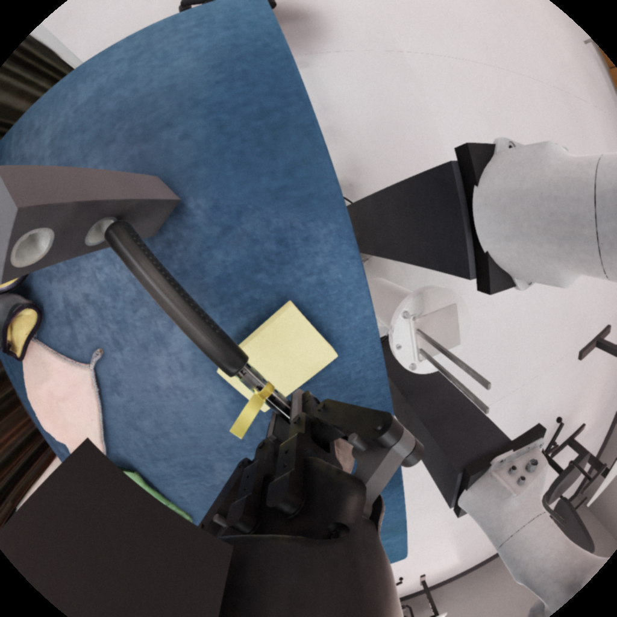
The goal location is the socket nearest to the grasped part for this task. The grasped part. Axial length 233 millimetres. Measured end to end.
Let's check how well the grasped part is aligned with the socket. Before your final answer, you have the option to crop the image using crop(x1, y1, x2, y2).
crop(50, 160, 220, 330)
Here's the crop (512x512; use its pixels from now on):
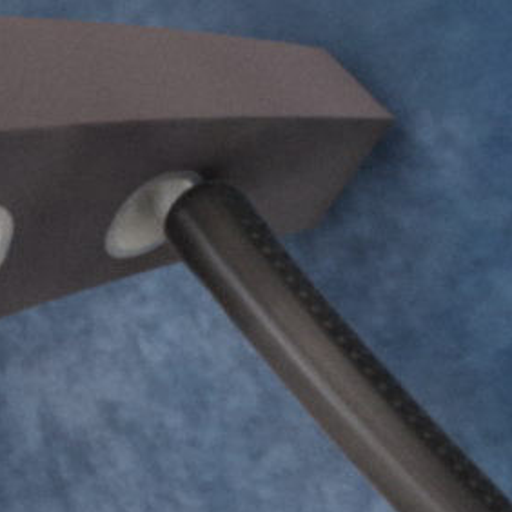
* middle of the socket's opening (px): (155, 214)
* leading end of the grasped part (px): (198, 207)
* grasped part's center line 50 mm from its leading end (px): (321, 359)
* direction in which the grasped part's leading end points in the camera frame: [-0.68, -0.71, -0.15]
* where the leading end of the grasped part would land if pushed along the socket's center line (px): (186, 192)
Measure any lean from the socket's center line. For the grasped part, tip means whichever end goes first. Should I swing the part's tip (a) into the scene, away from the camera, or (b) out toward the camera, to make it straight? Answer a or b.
b
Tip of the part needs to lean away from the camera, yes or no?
No
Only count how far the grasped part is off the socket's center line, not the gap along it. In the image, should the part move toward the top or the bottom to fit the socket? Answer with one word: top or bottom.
bottom
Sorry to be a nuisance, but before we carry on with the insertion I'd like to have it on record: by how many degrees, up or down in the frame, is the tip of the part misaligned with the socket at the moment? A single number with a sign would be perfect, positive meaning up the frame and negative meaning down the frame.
+4°
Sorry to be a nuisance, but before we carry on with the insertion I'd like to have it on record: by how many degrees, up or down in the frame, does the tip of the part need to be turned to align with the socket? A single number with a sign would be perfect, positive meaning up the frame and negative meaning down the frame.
-4°
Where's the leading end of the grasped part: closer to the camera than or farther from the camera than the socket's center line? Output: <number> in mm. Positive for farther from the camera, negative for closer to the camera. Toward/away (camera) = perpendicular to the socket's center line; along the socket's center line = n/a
3.5
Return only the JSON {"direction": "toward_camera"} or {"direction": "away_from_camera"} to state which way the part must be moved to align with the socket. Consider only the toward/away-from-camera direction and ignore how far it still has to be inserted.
{"direction": "toward_camera"}
